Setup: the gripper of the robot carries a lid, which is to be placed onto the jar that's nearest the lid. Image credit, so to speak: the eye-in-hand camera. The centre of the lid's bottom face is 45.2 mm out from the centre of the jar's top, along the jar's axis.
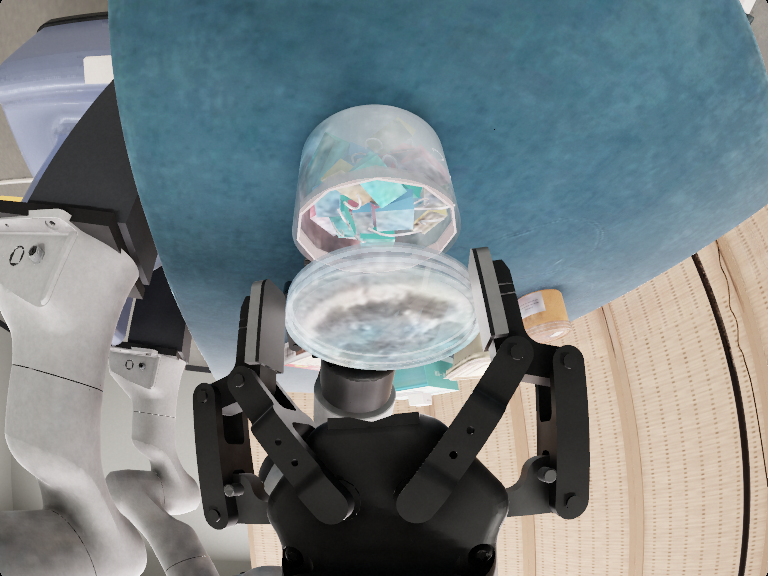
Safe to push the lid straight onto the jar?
Not yet. Swing the lid's rear end 2° to the right and 12° away from the viewer, pivoting on its leading end. Move the lid 4.2 mm toward the viewer. Then guide it straight on.
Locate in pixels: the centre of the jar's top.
(377, 235)
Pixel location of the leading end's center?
(384, 310)
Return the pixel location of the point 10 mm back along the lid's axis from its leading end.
(384, 327)
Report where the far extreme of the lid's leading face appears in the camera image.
(386, 353)
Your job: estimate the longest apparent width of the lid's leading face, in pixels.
193
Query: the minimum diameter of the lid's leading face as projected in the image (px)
111
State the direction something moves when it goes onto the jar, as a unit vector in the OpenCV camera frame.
[-0.06, -0.90, 0.43]
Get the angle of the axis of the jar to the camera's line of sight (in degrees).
55
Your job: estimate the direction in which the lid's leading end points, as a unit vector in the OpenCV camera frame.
[-0.02, -0.80, 0.60]
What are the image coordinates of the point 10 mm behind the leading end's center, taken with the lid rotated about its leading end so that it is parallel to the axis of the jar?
(385, 329)
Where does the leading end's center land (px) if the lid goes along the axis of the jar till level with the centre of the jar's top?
(379, 239)
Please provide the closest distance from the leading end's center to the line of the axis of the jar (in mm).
4.4
